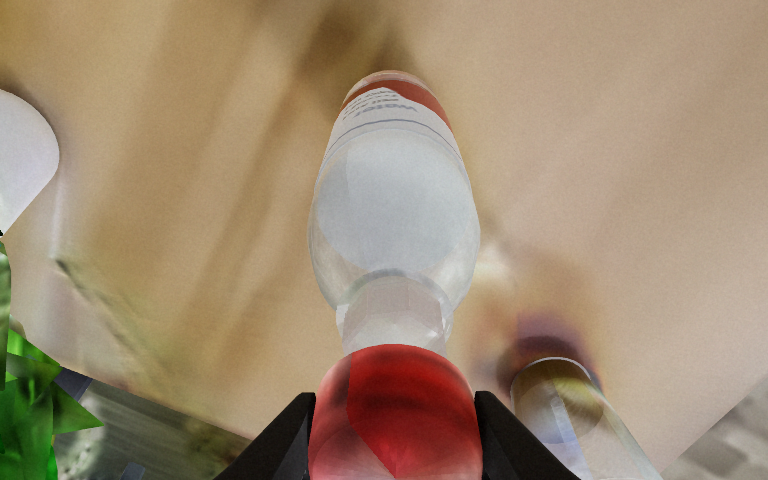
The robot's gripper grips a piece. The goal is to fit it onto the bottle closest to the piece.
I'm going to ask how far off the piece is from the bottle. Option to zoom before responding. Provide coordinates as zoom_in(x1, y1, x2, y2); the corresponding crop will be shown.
zoom_in(280, 160, 600, 480)
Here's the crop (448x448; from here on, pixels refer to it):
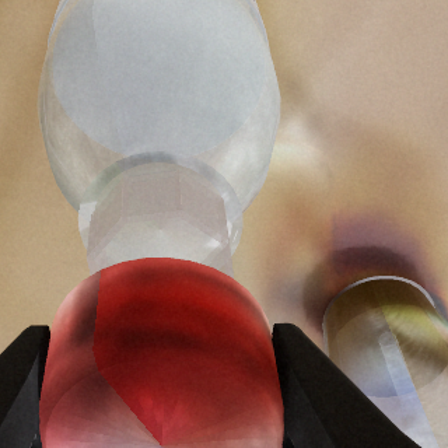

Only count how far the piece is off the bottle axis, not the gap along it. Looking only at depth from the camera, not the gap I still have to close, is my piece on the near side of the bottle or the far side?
It's on the near side.

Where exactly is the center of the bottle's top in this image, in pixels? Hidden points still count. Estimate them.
(160, 272)

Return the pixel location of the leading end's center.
(161, 347)

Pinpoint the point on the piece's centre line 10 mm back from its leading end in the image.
(162, 401)

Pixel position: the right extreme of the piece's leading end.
(274, 345)

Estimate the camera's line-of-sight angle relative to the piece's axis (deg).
44

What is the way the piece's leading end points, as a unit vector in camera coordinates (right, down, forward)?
[0.01, -0.46, 0.89]

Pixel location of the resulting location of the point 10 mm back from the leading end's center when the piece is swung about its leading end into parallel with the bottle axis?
(162, 401)

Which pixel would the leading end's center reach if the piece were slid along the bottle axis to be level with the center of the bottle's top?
(159, 239)
